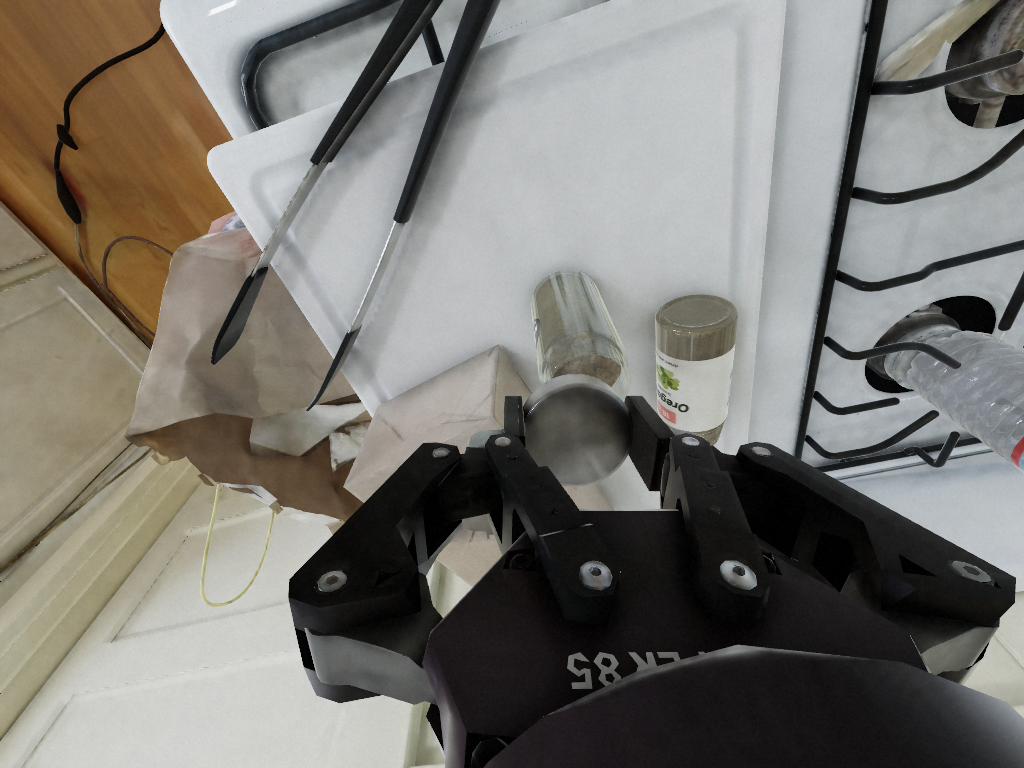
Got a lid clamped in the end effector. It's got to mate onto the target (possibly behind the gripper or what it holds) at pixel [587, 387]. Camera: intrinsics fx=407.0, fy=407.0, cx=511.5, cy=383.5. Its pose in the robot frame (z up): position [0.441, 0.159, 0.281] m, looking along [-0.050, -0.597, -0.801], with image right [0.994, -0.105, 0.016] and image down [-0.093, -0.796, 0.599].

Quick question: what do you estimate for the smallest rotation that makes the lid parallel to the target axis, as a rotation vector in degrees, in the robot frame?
[20, -3, 0]

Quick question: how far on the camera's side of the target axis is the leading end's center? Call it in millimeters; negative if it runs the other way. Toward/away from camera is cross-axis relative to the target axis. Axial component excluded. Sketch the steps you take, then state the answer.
Leading end at (572, 424), target at (587, 387)
Gap along the axis ≈ 21.4 mm
Pushed straight on, it lands at (566, 393)
Its miss has a component of 0.8 px farther from the camera
Scale that way ≈ 1.7 px/mm
Offset = 0.8 / 1.7 = 0.5 mm
Answer: -0.5

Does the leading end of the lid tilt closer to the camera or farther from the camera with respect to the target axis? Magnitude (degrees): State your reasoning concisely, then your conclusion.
Leading end at (572, 424)
10 mm back along its center line: (576, 434)
If it were straight, that would be at (575, 441)
The difference has a component of 5.9 px closer to the camera
At about 1.8 px/mm, that's 5.9 / 1.8 = 3.3 mm
Its rear end leans asin(3.3 / 10) = 19° that way, so its leading end points farther from the camera
Answer: farther, 19°

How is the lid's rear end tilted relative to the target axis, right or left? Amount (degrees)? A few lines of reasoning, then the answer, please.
Leading end at (572, 424)
10 mm back along its center line: (576, 434)
If it were straight, that would be at (575, 441)
The difference has a component of 2.6 px right
At about 2.54 px/mm, that's 2.6 / 2.54 = 1.0 mm
Its rear end leans asin(1.0 / 10) = 6° that way, so its leading end points left
Answer: right, 6°

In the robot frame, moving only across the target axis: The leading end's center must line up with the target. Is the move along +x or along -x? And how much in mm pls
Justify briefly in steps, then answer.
Move right ≈ 10.3 mm, along [0.99, 0.17, 0.00]
Move farther from the camera ≈ -0.5 mm, along [0.17, -0.99, 0.00]
x: 10.3 × 0.99 + -0.5 × 0.17 = 10.1 mm
Answer: +x, 10.1 mm

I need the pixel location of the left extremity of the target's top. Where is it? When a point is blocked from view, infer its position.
(546, 397)

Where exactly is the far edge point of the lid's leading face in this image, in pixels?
(585, 470)

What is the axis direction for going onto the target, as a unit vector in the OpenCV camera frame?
[-0.02, -0.60, 0.80]
